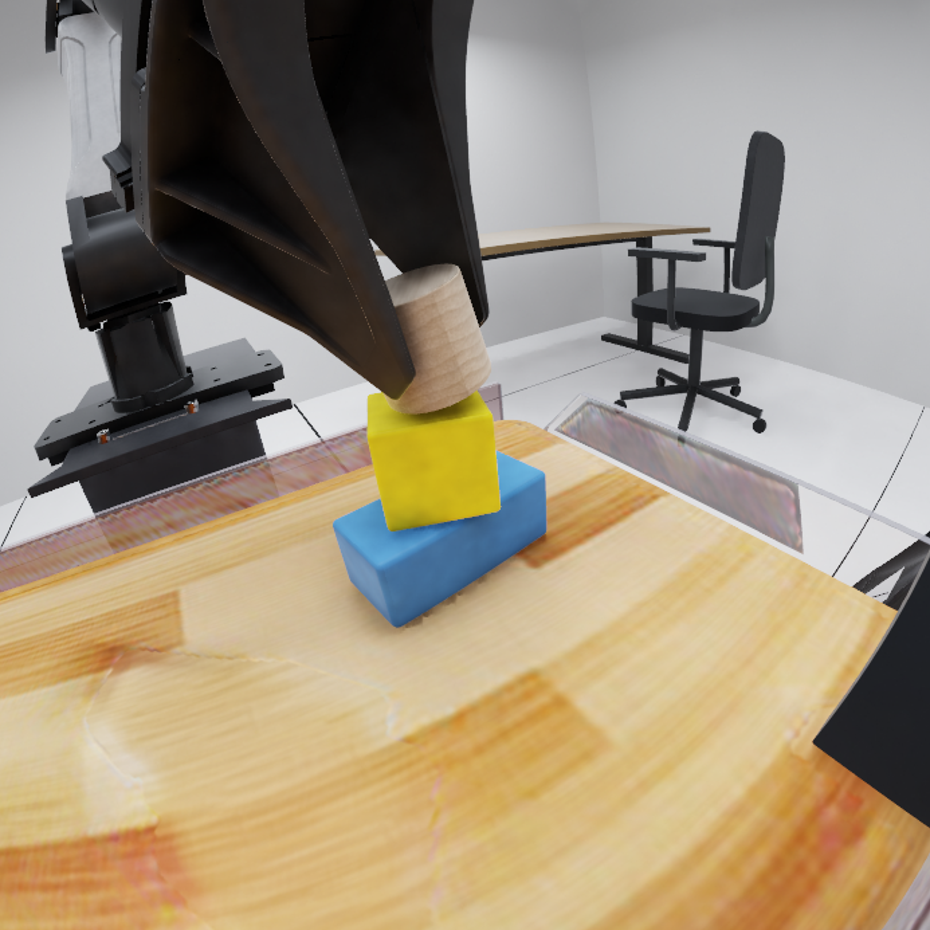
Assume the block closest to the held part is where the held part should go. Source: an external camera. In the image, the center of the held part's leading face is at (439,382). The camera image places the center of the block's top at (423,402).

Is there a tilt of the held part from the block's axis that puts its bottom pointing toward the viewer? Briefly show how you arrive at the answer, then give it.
If it were straight, the held part would be seen about 70° from end-on
It's seen about 64° from end-on
Its back end leans 70 - 64 = 6° toward the viewer, so its bottom points away from the viewer
Answer: no

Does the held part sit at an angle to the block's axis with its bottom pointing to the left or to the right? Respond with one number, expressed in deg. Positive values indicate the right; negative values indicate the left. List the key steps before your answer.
Bottom at (439,382)
20 mm back along its center line: (414,317)
If it were straight, that would be at (429,311)
The difference has a component of 16.6 px to the left
At about 3.81 px/mm, that's 16.6 / 3.81 = 4.4 mm
Its back end leans asin(4.4 / 20) = 13° that way, so its bottom points to the right
Answer: 13

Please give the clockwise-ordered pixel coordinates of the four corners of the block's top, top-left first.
(366,393), (470,375), (493,413), (366,435)

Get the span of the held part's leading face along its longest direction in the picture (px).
110 px

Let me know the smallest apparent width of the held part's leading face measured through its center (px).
48 px

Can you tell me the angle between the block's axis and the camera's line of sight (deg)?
68°

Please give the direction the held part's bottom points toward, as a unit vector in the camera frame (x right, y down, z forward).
[0.30, 0.80, 0.51]

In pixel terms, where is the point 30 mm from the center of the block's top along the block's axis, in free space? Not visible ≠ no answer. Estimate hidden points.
(408,297)

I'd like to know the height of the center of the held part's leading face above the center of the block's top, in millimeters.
5.3 mm

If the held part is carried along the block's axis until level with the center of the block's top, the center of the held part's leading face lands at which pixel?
(441,399)

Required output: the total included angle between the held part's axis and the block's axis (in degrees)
14°
